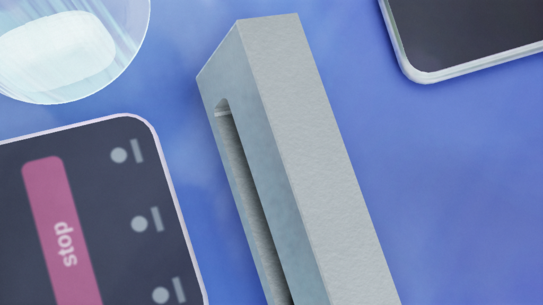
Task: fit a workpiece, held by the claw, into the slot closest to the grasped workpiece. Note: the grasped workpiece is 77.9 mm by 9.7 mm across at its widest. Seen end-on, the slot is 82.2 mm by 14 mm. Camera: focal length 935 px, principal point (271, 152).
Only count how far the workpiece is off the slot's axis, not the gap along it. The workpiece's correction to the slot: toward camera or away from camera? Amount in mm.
Away from camera, 1.7 mm.
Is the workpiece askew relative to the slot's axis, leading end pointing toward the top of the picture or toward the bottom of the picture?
Up
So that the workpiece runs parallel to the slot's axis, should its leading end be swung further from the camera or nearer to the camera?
Further
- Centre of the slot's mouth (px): (253, 210)
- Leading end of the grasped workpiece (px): (181, 215)
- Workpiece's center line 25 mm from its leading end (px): (107, 235)
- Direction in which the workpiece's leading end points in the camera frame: [0.93, -0.24, 0.29]
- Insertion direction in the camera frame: [0.87, -0.17, 0.46]
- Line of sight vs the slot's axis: 64.7°
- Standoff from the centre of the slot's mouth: 27.1 mm
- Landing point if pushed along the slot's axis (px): (253, 200)
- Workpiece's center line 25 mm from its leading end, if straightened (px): (109, 231)
